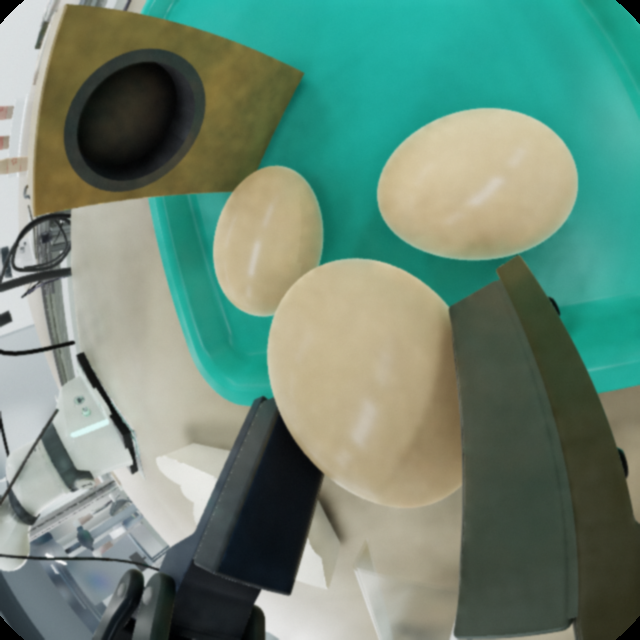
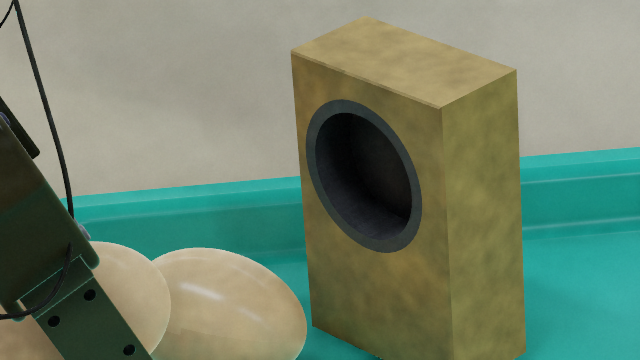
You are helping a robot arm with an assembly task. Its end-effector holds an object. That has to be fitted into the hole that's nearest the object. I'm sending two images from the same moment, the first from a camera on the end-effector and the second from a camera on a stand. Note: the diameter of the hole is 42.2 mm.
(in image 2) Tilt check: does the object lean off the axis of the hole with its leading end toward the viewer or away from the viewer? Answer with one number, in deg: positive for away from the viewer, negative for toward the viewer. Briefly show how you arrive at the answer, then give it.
If it were straight, the object would be seen about 58° from end-on
It's seen about 77° from end-on
Its rear end leans 77 - 58 = 19° away from the viewer, so its leading end points toward the viewer
Answer: -19
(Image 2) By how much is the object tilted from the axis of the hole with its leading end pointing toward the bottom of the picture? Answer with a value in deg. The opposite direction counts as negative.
9
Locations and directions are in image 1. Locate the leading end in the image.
[309, 272]
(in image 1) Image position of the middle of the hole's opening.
[139, 123]
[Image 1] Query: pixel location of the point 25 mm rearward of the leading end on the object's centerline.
[373, 373]
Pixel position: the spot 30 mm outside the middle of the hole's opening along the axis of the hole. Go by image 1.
[176, 153]
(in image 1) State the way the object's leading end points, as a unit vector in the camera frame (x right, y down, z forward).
[-0.53, -0.84, -0.04]
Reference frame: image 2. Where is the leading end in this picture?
[166, 287]
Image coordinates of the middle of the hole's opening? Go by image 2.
[362, 176]
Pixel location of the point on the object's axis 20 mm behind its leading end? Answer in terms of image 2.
[102, 308]
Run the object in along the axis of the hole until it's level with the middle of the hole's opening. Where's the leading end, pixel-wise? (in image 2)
[351, 191]
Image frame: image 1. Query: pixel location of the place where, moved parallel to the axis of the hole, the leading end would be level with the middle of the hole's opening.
[153, 139]
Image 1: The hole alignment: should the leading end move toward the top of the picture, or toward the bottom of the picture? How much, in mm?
up, 8.8 mm
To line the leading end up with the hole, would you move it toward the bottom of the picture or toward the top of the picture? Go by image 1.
up
